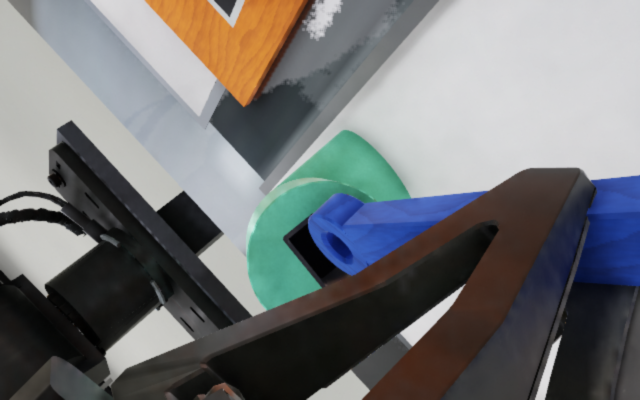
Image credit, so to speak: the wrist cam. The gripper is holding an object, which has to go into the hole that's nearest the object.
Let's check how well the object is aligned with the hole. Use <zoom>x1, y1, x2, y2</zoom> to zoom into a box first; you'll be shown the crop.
<zoom>260, 110, 450, 300</zoom>
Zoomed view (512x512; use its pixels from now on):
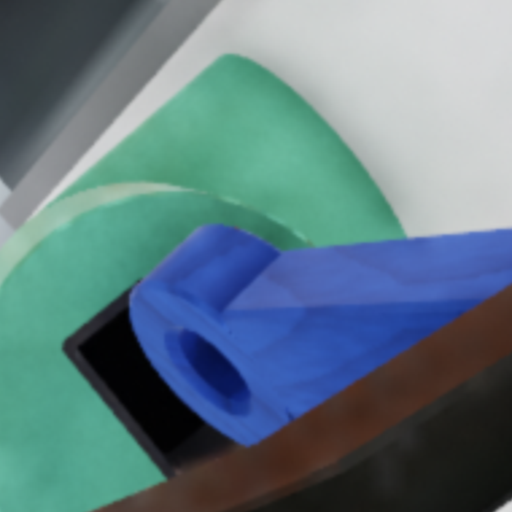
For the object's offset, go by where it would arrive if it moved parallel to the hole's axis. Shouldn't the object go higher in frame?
No
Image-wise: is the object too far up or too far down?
Too far up
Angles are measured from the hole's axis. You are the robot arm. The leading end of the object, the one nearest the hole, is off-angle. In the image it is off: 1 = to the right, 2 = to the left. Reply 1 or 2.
2
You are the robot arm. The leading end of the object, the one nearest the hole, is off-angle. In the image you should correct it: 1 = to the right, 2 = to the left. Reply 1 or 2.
1
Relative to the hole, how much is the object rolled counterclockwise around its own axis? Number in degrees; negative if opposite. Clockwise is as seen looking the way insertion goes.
-1
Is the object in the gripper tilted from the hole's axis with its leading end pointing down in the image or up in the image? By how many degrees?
7° down
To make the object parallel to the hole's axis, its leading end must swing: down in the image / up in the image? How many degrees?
7° up
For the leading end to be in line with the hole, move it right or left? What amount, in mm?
0.5 mm left
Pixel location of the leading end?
(186, 339)
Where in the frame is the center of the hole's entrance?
(175, 401)
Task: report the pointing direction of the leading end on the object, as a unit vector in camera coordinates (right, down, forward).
[-0.48, 0.06, 0.87]
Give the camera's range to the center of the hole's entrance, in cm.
17.4 cm
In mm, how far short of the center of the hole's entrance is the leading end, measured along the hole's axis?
Unclear from nearly end-on: roughly 0 to 12 mm. A side view would help.
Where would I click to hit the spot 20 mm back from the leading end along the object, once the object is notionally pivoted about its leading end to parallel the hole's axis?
(217, 366)
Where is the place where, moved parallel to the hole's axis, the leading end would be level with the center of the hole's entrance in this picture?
(180, 335)
